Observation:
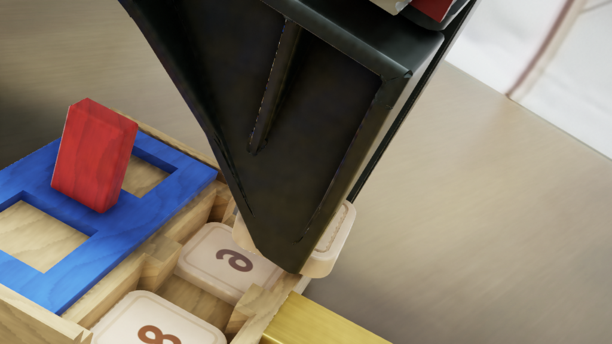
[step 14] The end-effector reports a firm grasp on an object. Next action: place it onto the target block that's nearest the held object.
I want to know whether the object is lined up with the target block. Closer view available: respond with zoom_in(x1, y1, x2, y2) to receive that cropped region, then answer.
zoom_in(120, 54, 410, 344)
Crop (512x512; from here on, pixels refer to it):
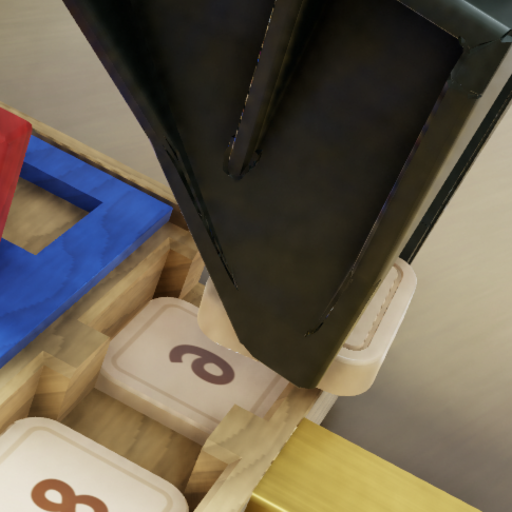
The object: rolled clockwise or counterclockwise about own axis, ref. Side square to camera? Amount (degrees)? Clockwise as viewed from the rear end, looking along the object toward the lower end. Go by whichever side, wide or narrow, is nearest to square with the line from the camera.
clockwise, 7°
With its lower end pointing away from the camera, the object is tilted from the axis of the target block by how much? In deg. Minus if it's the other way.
8
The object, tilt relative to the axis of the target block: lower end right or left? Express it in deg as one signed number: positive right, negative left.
4
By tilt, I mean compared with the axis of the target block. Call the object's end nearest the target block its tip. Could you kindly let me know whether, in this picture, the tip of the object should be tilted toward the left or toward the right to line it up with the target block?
The tip should be tilted toward the left.
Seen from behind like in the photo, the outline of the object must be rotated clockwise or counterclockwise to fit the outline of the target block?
clockwise
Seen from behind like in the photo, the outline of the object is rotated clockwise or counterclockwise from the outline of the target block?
counterclockwise
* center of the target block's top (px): [201, 363]
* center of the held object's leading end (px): [303, 315]
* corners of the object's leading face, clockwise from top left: [252, 232], [412, 300], [360, 409], [184, 332]
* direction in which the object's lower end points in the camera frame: [-0.25, 0.77, 0.59]
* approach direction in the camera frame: [-0.34, 0.82, 0.47]
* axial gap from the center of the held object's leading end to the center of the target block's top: 14.6 mm
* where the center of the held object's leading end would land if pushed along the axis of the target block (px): [272, 387]
